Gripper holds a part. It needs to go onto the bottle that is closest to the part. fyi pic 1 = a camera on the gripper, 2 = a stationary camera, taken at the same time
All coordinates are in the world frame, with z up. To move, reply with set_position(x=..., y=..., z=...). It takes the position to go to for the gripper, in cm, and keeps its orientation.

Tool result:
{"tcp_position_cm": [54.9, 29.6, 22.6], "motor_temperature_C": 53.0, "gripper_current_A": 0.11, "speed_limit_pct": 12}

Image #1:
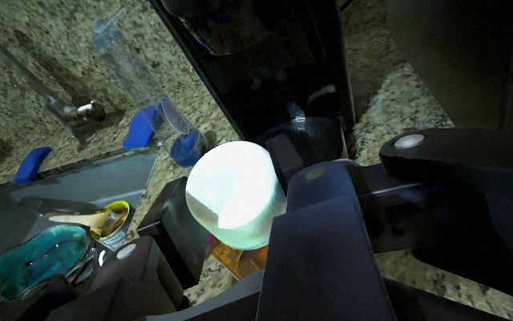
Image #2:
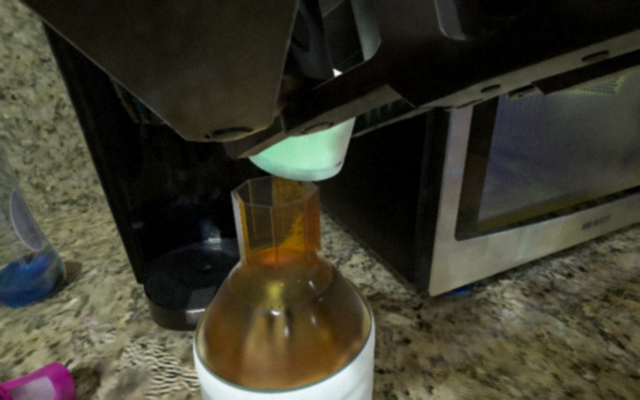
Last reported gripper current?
0.11 A
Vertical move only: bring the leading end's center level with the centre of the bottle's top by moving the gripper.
set_position(x=54.9, y=29.6, z=21.7)
